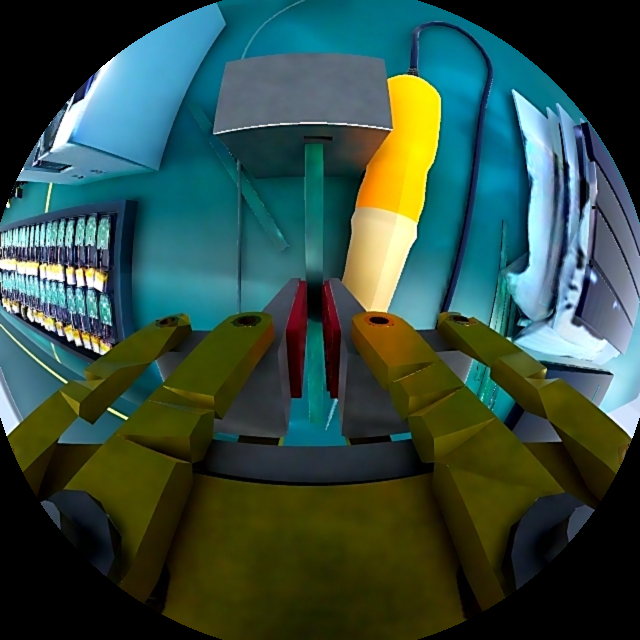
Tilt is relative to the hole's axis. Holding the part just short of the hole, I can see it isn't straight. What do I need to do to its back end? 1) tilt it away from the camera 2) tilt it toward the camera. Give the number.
2
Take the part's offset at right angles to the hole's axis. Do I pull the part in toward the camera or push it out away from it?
Pull it in toward the camera, 4 mm.
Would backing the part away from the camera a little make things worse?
Yes
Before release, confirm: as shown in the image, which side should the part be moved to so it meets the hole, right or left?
Right
